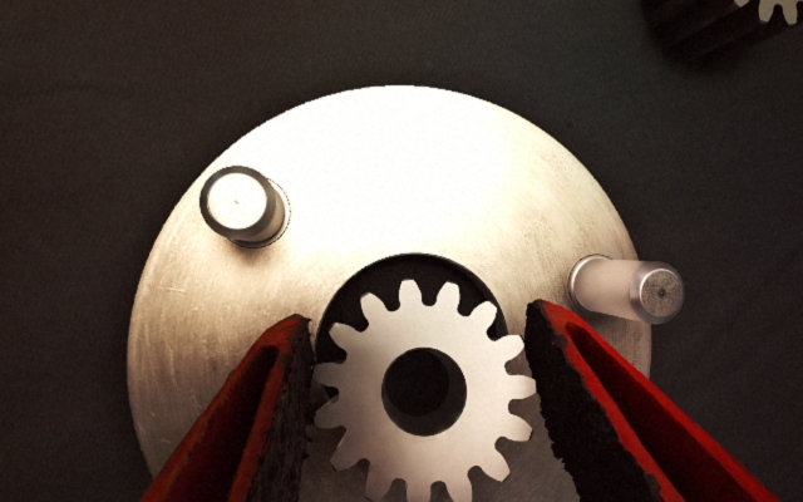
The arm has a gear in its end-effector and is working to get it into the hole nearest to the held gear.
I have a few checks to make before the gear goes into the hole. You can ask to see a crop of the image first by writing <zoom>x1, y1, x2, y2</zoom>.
<zoom>140, 42, 600, 502</zoom>
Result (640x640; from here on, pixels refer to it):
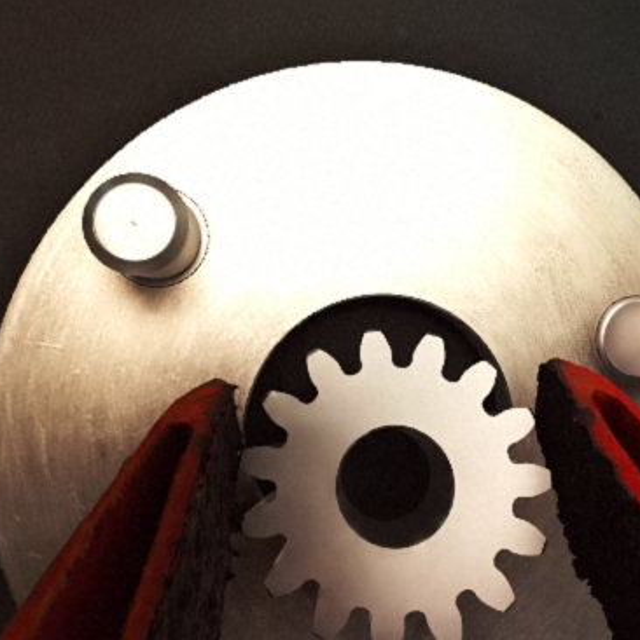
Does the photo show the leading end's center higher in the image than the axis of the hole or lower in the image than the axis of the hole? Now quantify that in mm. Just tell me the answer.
lower, 4.9 mm
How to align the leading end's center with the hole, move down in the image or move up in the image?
up
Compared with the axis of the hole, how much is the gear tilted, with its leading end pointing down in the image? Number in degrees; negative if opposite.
12
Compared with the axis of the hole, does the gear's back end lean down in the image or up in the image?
up
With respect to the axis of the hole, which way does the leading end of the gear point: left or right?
right
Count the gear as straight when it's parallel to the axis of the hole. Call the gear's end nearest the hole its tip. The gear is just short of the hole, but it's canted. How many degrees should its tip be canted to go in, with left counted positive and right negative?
+9°
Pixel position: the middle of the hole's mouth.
(383, 431)
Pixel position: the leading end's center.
(385, 473)
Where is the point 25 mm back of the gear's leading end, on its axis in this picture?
(395, 485)
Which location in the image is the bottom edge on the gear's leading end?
(386, 608)
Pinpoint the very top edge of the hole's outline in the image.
(383, 294)
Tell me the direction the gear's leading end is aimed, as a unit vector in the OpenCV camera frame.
[-0.02, 0.20, 0.98]
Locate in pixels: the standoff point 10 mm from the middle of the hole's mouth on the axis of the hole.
(395, 444)
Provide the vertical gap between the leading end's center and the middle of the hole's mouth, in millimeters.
10.3 mm
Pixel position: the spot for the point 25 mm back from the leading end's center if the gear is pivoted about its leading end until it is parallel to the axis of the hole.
(425, 524)
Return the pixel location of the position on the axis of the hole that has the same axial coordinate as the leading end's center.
(395, 444)
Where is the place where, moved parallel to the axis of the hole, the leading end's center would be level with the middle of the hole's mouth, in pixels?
(373, 458)
